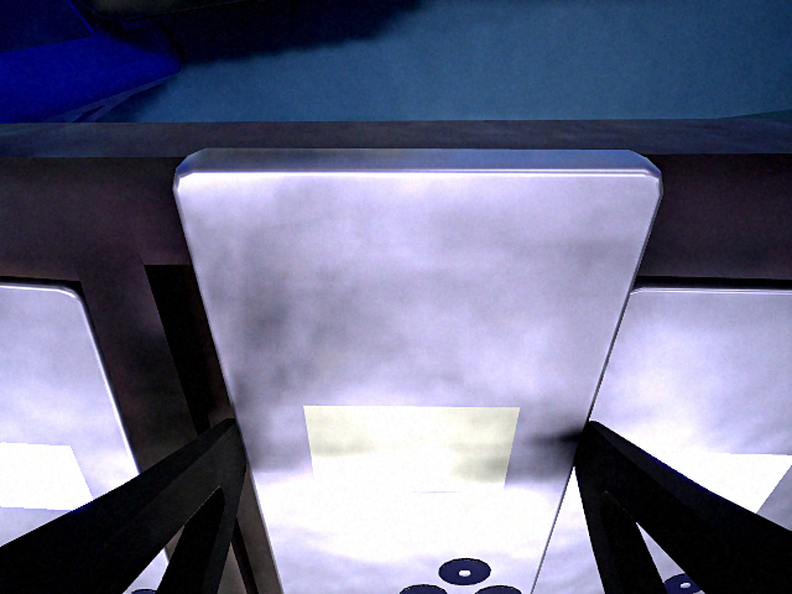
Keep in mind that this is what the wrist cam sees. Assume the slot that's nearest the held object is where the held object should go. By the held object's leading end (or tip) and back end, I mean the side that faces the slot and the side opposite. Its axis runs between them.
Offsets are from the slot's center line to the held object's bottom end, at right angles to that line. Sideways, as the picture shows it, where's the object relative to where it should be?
Too far right
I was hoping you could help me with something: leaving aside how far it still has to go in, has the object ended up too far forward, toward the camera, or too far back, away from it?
forward
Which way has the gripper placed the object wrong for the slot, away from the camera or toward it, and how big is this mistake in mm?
Toward the camera, 27.7 mm.
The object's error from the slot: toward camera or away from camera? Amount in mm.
Toward camera, 27.7 mm.
